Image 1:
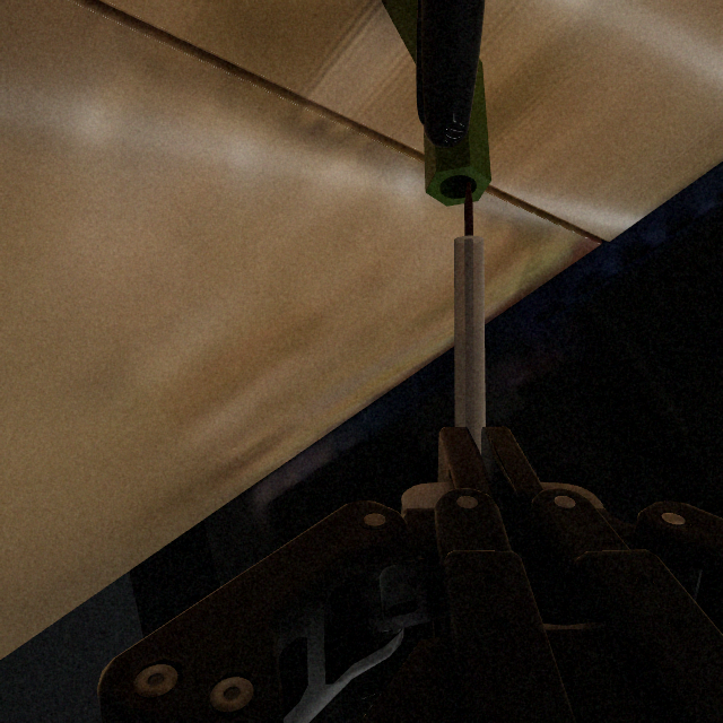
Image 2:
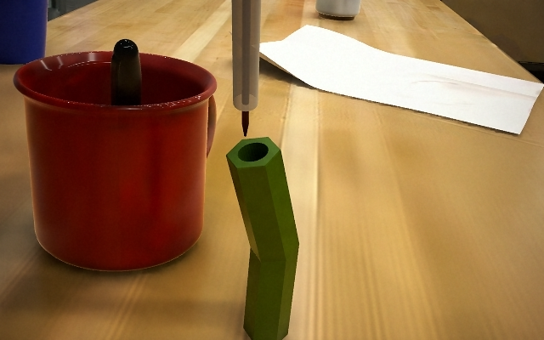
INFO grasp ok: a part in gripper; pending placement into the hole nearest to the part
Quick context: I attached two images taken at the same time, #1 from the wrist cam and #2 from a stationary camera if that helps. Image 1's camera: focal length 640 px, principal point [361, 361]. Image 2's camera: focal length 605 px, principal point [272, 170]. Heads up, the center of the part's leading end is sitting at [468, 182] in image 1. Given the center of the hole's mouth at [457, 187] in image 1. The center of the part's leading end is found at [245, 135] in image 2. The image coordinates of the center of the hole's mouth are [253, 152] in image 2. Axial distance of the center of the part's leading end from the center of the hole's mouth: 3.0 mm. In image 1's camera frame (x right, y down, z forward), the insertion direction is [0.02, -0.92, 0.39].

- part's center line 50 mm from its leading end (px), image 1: [469, 364]
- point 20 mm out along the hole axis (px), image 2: [241, 101]
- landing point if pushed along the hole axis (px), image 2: [246, 142]
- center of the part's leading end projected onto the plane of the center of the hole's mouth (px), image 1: [468, 173]
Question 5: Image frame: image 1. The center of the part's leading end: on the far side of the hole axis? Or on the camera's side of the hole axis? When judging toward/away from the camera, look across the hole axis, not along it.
camera's side
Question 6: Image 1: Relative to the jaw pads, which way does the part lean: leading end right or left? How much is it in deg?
0°
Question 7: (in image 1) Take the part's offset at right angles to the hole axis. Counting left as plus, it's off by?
-3 mm
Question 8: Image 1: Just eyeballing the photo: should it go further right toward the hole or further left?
It should go further left.
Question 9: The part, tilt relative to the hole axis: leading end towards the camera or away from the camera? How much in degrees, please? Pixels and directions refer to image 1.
towards, 18°
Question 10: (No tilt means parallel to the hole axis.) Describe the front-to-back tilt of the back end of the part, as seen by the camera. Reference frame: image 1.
Leaning away from the camera
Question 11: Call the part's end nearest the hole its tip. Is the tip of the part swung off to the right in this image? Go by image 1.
Yes.
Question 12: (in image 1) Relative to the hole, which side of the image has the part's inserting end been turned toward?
Right
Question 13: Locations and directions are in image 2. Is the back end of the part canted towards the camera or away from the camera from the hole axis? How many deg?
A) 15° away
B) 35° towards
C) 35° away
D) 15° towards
D
